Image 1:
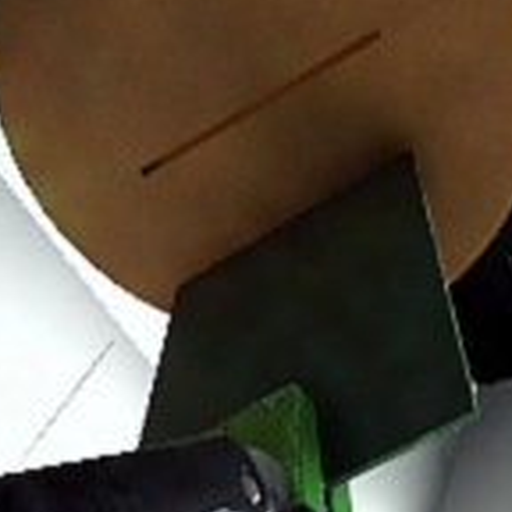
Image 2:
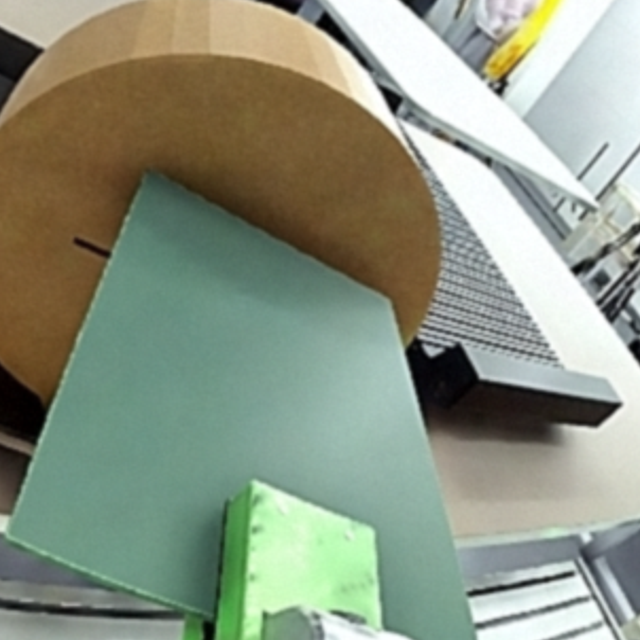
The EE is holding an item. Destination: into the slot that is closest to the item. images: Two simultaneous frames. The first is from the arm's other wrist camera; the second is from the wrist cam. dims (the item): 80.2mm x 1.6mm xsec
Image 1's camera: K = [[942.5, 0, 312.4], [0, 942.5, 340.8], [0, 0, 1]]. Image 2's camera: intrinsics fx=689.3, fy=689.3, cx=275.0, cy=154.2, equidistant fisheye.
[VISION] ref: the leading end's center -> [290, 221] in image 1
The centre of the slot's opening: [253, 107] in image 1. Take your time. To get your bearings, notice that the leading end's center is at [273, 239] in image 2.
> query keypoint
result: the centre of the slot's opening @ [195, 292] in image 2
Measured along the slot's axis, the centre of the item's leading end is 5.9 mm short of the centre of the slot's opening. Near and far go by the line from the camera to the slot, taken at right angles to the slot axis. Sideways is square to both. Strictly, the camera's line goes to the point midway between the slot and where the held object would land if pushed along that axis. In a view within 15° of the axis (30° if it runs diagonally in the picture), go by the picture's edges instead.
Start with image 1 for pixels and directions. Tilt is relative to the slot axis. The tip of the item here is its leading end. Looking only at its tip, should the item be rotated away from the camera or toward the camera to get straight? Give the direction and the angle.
Toward the camera, 5°

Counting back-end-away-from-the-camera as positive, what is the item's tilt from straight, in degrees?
-5 degrees

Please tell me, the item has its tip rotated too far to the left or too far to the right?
Too far to the left.

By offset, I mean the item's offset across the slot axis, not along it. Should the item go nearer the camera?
Yes

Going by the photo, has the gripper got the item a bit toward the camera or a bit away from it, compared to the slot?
A bit away from the camera, 22.4 mm.
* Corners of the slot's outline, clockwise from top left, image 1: [138, 170], [377, 27], [382, 36], [144, 177]
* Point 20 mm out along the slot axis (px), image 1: [235, 133]
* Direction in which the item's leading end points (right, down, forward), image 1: [0.00, -0.54, 0.84]
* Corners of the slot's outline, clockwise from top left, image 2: [75, 236], [307, 334], [303, 339], [72, 242]
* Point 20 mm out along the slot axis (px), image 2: [195, 338]
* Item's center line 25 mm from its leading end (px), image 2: [273, 287]
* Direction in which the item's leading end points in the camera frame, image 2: [-0.01, -0.36, 0.93]
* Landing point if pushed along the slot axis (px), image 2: [271, 227]
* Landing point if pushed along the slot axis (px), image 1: [294, 212]

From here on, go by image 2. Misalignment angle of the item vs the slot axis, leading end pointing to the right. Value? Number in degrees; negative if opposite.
4

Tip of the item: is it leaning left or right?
Right.
